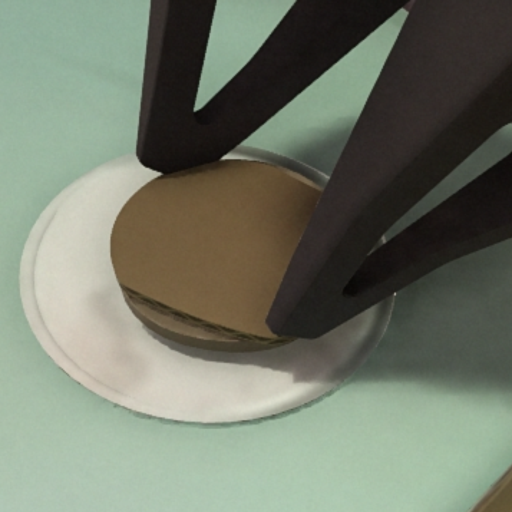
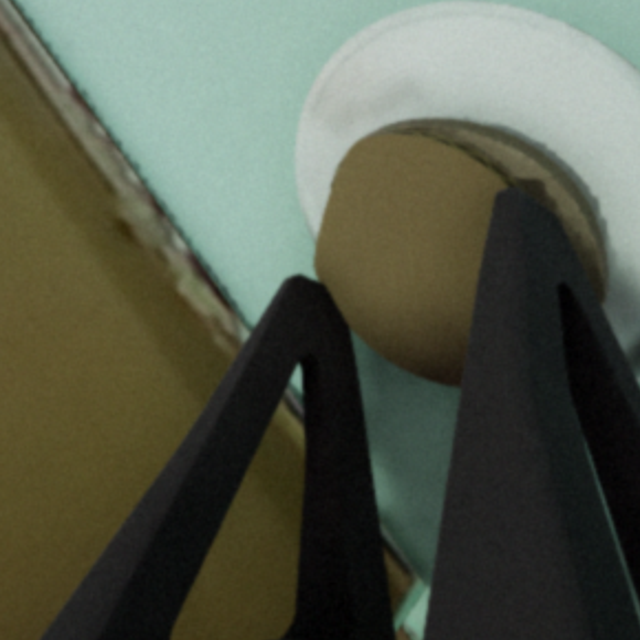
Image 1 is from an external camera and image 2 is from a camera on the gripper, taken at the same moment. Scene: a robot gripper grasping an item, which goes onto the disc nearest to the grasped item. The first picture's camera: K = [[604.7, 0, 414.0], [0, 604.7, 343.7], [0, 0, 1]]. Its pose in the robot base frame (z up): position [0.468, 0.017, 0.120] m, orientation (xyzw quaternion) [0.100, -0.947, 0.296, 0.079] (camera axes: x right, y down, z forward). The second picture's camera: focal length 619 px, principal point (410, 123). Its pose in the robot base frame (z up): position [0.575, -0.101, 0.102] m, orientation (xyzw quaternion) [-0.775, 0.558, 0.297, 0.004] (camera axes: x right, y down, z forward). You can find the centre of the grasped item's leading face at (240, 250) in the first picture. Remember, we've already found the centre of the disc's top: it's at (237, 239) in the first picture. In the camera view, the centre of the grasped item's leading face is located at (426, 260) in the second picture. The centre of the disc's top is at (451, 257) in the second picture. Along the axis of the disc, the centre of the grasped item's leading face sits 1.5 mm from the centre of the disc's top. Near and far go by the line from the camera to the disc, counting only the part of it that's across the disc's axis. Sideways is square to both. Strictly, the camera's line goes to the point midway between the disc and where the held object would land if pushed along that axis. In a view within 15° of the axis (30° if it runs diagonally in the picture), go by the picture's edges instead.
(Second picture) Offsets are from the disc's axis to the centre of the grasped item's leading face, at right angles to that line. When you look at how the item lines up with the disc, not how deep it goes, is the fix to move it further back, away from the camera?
No

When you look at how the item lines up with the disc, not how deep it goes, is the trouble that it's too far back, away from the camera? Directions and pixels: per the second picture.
Yes

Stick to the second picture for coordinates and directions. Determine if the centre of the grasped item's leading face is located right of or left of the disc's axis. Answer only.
left

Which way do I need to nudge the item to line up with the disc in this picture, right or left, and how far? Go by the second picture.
Right, 3.2 mm
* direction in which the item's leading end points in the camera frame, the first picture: [-0.22, 0.54, 0.81]
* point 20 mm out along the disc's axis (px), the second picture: (400, 319)
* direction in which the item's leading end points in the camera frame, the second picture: [0.47, -0.34, 0.81]
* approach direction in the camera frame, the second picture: [0.46, -0.33, 0.82]
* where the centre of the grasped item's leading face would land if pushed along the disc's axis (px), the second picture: (430, 256)
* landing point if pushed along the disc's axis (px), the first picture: (241, 254)

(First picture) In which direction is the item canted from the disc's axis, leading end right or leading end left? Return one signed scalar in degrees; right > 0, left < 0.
-1
